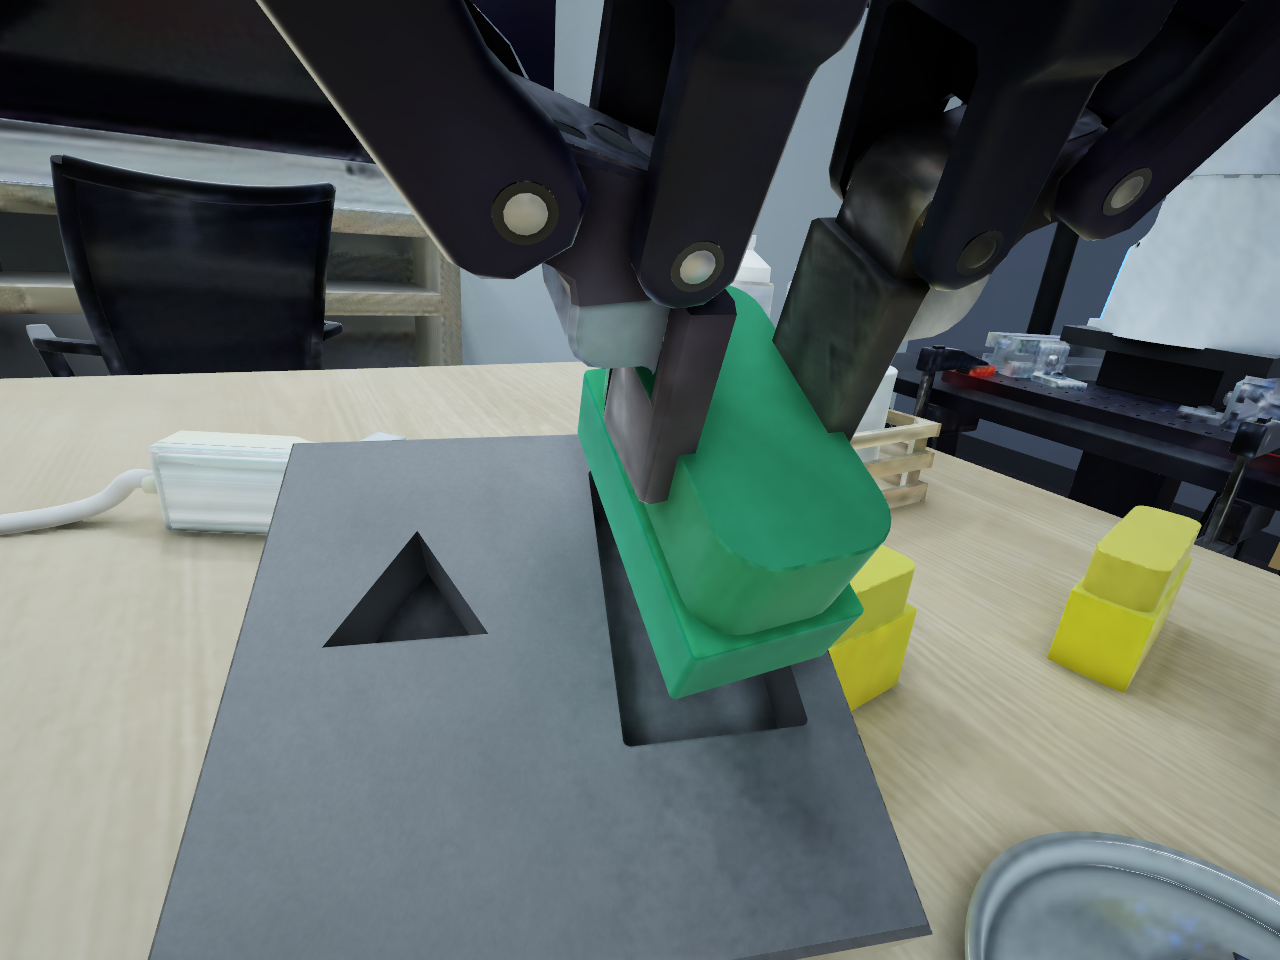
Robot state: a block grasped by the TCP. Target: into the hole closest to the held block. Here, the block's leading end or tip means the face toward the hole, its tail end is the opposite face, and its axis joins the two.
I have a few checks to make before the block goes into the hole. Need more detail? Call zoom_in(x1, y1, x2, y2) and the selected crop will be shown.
zoom_in(340, 290, 960, 910)
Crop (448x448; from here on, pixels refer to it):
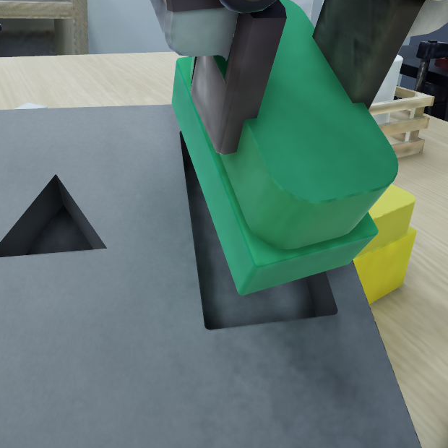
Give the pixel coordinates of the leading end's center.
(252, 174)
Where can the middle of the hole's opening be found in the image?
(248, 210)
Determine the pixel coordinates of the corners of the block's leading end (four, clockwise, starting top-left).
(170, 100), (262, 87), (351, 263), (239, 296)
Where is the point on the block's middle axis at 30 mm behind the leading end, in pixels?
(279, 105)
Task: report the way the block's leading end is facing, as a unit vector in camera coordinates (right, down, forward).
[-0.15, 0.60, 0.79]
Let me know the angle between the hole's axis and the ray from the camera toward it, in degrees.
34°
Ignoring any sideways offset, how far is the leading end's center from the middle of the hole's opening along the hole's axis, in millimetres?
12.7 mm
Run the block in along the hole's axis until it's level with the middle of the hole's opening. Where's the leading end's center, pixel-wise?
(245, 199)
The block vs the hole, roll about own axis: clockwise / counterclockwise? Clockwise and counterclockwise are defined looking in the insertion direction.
Counterclockwise
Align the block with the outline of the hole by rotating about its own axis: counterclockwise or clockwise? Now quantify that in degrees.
Clockwise, 10°
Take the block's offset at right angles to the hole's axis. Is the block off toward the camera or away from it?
away
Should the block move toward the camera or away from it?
toward
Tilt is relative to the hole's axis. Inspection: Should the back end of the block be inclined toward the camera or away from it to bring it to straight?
The back end should be inclined 4° away from the camera.
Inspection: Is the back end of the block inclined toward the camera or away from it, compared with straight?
The back end is inclined 4° toward the camera.
